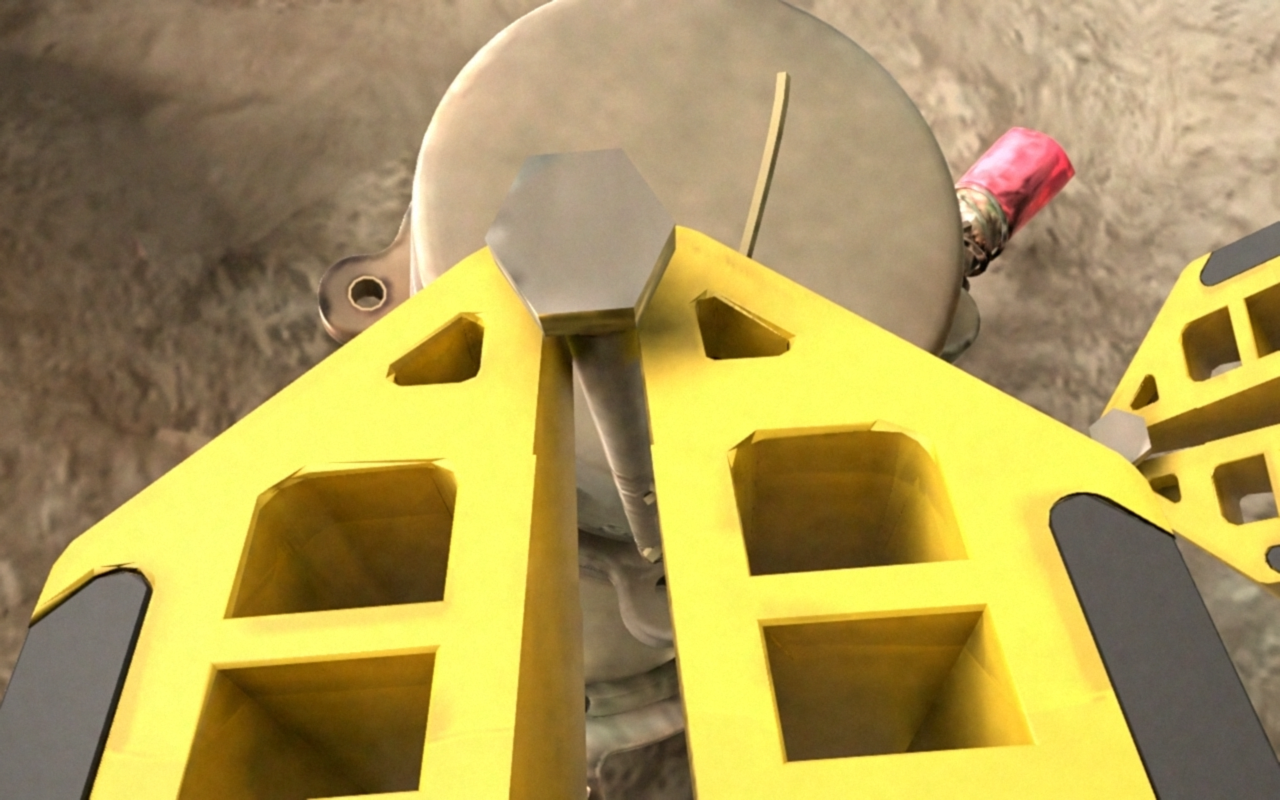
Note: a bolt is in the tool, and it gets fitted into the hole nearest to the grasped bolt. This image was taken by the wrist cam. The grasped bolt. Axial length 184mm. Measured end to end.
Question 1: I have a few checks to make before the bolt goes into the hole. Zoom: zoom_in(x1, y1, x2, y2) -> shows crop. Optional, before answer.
zoom_in(570, 430, 750, 610)
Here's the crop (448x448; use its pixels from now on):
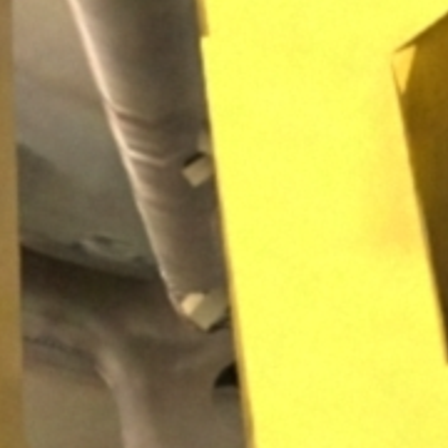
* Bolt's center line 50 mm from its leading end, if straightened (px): (334, 107)
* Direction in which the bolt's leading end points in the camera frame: [0.03, 0.20, 0.98]
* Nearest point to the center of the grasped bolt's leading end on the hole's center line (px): (301, 329)
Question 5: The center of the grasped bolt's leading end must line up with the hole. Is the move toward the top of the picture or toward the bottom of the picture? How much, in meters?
Down, 0.0021 m
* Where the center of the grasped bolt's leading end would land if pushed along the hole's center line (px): (164, 367)
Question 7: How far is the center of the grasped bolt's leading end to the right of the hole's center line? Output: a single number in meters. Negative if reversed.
-0.0067
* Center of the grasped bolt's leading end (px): (209, 297)
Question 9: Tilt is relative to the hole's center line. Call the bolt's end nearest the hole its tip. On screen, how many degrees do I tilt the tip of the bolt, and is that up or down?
7°, down
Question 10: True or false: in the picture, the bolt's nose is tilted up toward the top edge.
True
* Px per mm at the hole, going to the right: 12.6
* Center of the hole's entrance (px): (249, 396)
